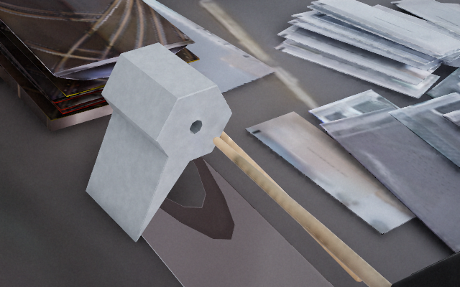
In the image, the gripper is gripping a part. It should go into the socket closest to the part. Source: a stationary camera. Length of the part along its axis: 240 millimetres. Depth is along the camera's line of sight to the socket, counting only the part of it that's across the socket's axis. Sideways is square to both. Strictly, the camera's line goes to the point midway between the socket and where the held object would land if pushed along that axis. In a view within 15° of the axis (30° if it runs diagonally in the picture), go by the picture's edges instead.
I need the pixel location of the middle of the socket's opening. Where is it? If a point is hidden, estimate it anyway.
[196, 126]
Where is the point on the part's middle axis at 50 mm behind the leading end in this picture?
[298, 213]
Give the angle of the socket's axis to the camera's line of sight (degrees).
50°
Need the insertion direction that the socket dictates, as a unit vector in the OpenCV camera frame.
[-0.62, -0.49, 0.61]
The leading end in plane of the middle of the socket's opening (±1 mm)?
no
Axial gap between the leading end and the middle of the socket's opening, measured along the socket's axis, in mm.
16 mm
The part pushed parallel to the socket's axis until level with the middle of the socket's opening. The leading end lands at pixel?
[189, 119]
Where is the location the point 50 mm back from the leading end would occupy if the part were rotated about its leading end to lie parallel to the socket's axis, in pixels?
[305, 211]
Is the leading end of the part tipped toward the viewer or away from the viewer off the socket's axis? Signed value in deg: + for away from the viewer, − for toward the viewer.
3
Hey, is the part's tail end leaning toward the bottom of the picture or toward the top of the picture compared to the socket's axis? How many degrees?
down, 2°
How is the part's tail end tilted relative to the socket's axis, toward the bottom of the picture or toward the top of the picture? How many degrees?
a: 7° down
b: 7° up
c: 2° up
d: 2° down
d
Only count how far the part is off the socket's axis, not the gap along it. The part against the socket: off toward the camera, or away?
toward the camera
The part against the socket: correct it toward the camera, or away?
away
